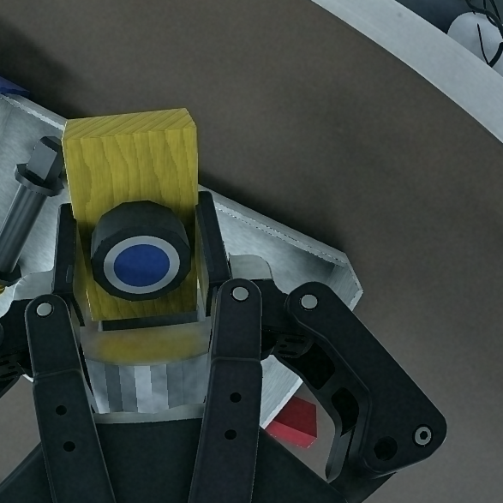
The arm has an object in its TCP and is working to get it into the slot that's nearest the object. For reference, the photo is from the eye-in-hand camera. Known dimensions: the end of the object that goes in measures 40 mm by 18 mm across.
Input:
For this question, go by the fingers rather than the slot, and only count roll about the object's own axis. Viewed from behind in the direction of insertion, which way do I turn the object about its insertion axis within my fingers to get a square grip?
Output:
Clockwise
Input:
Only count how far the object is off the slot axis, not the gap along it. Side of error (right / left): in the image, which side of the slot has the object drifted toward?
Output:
Left
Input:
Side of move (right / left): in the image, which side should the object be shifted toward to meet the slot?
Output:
Right
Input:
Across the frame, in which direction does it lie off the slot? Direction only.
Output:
left
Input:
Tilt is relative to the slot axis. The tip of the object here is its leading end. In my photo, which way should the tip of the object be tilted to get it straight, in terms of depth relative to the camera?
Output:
Toward the camera
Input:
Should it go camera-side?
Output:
Yes.
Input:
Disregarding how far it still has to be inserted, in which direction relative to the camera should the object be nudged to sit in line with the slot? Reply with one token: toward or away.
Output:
toward
